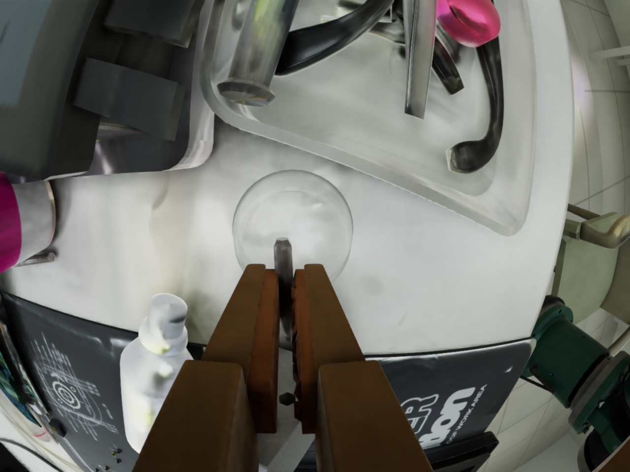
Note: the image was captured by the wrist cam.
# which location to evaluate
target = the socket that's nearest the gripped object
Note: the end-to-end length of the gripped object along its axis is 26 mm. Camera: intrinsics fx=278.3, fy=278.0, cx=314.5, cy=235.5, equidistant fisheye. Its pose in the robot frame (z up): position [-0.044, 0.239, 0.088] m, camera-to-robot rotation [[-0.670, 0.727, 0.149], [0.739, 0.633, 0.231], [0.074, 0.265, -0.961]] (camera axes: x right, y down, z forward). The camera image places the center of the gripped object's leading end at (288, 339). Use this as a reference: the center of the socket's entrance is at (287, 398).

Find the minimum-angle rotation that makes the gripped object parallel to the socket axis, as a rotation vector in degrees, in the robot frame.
[0, 0, -1]
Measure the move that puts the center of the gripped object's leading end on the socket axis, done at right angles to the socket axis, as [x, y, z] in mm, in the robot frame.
[1.1, -1.2, 0.1]
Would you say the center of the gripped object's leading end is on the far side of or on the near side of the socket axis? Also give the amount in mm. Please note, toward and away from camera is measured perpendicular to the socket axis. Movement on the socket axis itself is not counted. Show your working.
Leading end at (288, 339), socket at (287, 398)
Gap along the axis ≈ 23.1 mm
Pushed straight in, it lands at (292, 398)
Its miss has a component of 0.1 px to the far side
Scale that way ≈ 2.4 px/mm
Offset = 0.1 / 2.4 = 0.0 mm
So: 0.0 mm
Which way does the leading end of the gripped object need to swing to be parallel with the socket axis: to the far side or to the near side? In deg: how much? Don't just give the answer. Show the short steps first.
Leading end at (288, 339)
20 mm back along its center line: (283, 266)
If it were straight, that would be at (284, 266)
The difference has a component of 0.1 px to the far side
At about 1.65 px/mm, that's 0.1 / 1.65 = 0.1 mm
Its tail end leans asin(0.1 / 20) = 0° that way
So: 0°
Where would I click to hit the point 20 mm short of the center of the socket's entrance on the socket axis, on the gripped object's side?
(282, 348)
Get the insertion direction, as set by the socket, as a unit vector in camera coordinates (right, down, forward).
[0.00, 0.96, 0.27]
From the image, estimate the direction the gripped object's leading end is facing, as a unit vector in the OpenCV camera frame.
[0.01, 0.96, 0.26]
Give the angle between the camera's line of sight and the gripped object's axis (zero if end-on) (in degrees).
54
